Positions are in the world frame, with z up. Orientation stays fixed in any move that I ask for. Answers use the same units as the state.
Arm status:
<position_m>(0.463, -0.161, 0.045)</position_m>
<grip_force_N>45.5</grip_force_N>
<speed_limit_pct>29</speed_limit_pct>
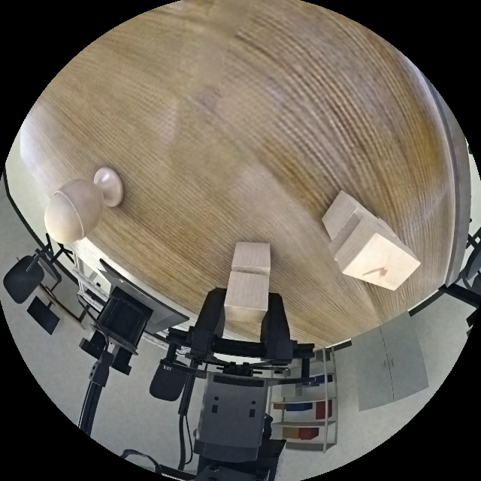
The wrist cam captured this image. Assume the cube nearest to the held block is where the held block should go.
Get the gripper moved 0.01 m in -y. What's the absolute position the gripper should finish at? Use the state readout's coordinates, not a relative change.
(0.463, -0.171, 0.045)
